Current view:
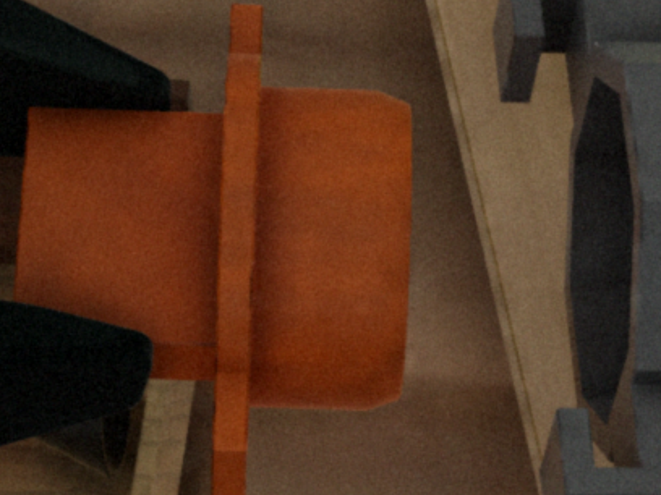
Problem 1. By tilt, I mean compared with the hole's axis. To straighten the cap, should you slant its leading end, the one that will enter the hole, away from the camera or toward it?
away
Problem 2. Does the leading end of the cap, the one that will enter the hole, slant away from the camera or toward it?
toward
